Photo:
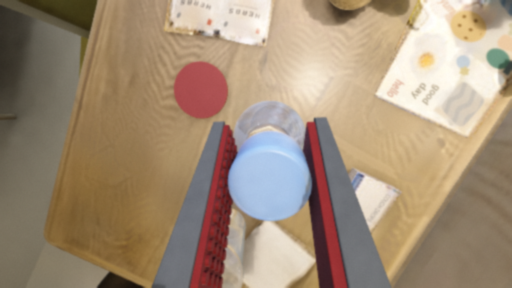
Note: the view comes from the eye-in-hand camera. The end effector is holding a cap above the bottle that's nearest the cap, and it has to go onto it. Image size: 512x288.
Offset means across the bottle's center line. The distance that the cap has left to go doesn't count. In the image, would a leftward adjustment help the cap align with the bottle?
Yes

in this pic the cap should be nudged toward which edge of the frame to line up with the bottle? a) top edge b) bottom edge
a

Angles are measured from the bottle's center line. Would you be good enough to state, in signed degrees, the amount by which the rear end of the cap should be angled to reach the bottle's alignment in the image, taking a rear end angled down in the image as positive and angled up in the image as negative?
-7.6°
